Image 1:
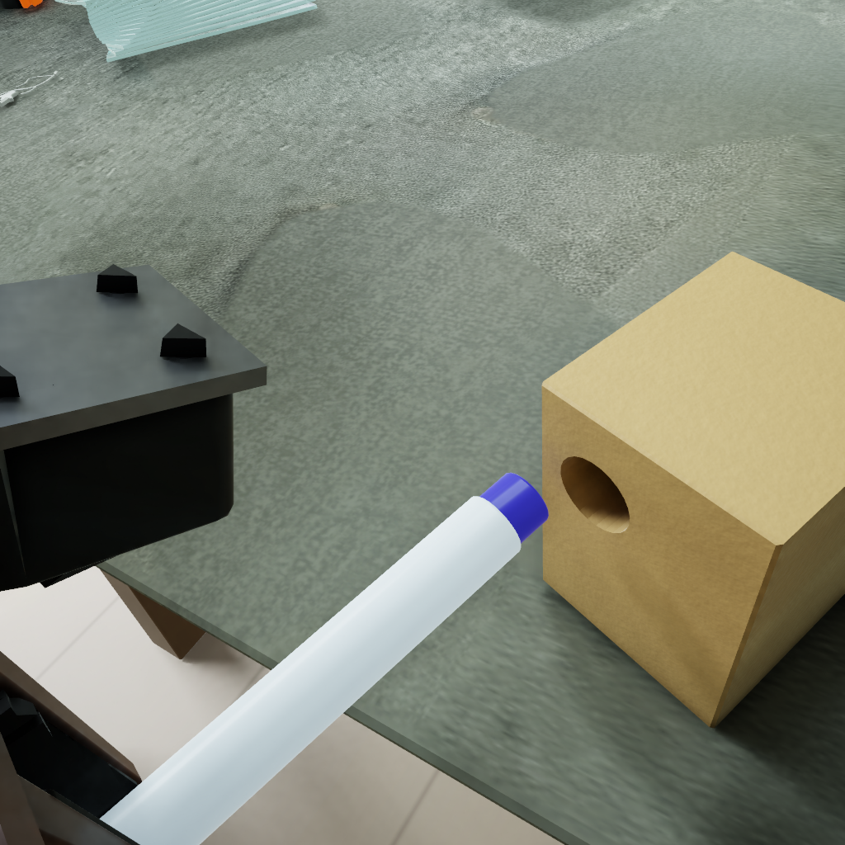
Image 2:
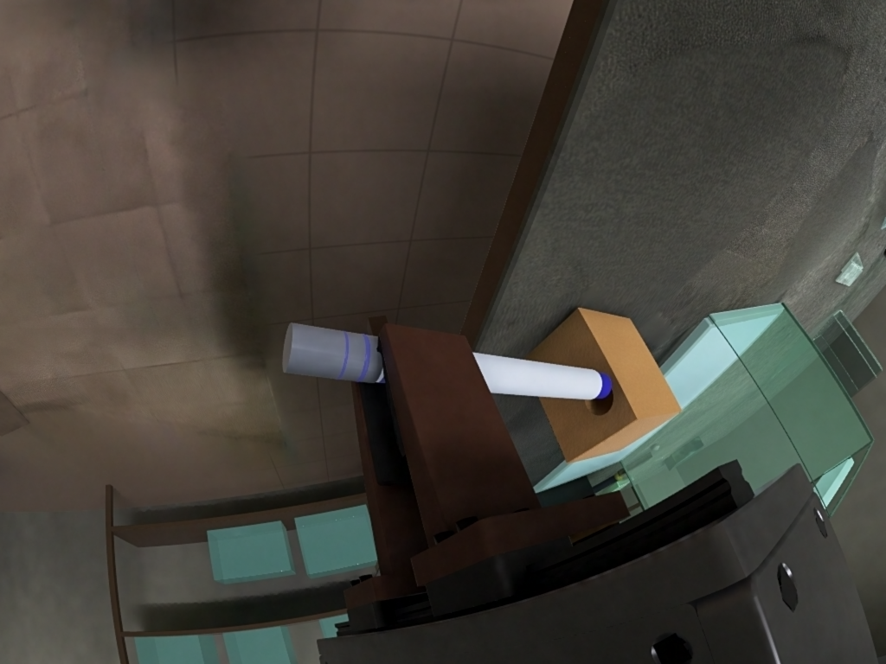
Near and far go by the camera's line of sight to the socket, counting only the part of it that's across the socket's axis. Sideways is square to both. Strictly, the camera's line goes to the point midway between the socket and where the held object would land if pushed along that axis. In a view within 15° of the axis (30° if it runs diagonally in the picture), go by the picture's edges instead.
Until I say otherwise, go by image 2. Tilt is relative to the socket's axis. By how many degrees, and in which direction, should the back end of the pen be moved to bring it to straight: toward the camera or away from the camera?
4°, toward the camera

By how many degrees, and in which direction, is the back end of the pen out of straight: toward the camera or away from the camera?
4°, away from the camera

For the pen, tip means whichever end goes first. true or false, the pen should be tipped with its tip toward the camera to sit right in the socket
false

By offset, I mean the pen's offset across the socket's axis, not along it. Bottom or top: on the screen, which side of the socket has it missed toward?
top

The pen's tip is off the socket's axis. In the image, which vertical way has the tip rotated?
Down

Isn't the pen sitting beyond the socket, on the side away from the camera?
No

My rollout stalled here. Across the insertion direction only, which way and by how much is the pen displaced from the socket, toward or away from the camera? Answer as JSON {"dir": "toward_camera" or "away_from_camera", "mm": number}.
{"dir": "toward_camera", "mm": 7}
